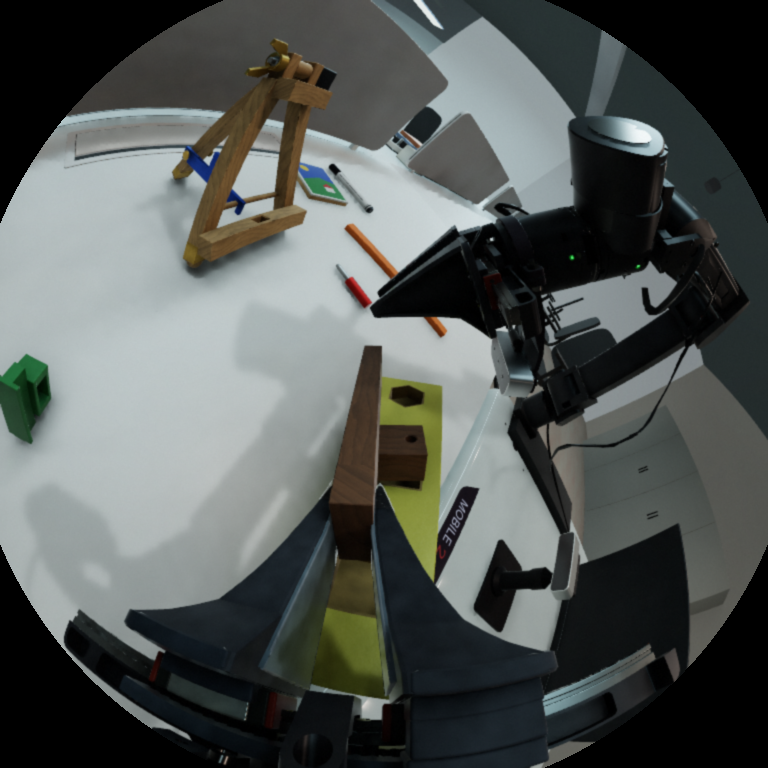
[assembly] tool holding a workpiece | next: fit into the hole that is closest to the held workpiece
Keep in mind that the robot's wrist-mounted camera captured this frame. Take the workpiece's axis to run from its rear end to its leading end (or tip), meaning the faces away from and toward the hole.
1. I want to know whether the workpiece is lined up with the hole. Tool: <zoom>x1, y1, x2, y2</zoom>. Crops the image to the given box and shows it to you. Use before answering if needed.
<zoom>300, 350, 470, 520</zoom>
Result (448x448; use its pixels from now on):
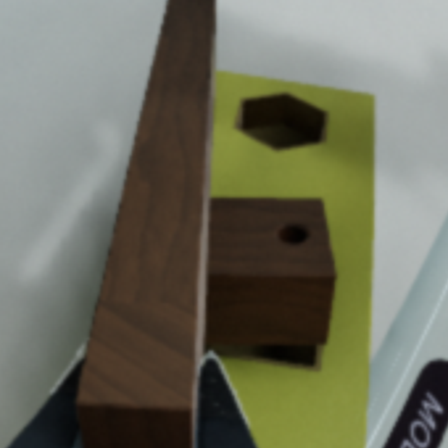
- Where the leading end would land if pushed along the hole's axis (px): [249, 318]
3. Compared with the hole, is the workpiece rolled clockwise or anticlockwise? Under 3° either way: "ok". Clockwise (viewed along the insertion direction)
Anticlockwise
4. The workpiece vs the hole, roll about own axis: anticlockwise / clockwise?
Anticlockwise
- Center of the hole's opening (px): [247, 303]
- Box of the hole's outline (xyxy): [160, 246, 324, 366]
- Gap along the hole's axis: 6 mm
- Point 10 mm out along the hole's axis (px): [251, 275]
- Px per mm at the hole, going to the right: 4.2
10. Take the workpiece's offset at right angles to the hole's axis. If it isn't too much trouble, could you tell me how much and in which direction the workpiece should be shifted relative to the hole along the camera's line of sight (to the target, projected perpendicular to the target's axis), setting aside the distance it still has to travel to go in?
5 mm away from the camera
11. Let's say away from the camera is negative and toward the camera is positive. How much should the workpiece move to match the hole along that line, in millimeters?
-5 mm
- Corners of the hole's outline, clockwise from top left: [188, 246], [324, 269], [314, 366], [160, 340]
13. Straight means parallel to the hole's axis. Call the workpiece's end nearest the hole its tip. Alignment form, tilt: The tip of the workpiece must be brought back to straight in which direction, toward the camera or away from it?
The tip must be brought back 8° away from the camera.
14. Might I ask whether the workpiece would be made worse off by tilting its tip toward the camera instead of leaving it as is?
Yes
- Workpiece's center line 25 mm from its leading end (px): [255, 213]
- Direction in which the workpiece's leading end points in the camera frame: [-0.01, 0.90, 0.43]
